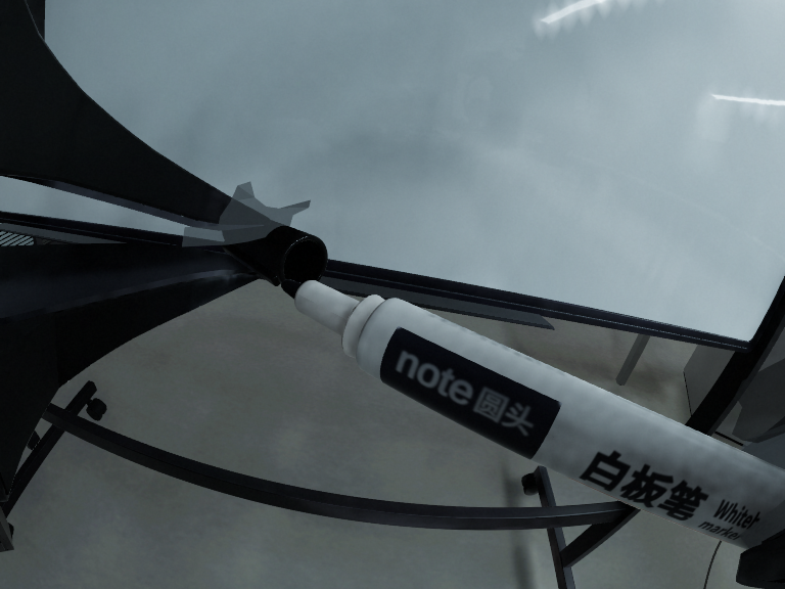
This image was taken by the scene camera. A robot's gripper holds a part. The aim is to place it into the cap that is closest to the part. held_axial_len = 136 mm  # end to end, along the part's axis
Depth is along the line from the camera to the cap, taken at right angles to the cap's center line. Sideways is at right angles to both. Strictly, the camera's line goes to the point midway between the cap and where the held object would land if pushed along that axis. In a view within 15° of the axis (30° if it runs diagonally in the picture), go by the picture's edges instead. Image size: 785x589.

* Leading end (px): (282, 283)
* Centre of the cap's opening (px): (305, 264)
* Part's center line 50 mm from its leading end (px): (496, 391)
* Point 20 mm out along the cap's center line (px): (363, 296)
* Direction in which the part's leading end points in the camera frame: [-0.82, -0.37, 0.43]
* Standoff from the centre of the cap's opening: 2.7 mm
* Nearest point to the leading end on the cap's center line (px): (312, 268)
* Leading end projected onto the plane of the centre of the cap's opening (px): (276, 278)
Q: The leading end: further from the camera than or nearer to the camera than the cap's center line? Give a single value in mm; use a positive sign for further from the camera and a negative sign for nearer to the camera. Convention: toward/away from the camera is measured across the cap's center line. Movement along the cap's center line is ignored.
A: -5.5
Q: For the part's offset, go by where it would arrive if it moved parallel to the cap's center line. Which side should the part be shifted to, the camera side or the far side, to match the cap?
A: The far side, 5.5 mm.
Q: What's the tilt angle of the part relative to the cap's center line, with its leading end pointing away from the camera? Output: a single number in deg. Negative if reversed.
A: -8
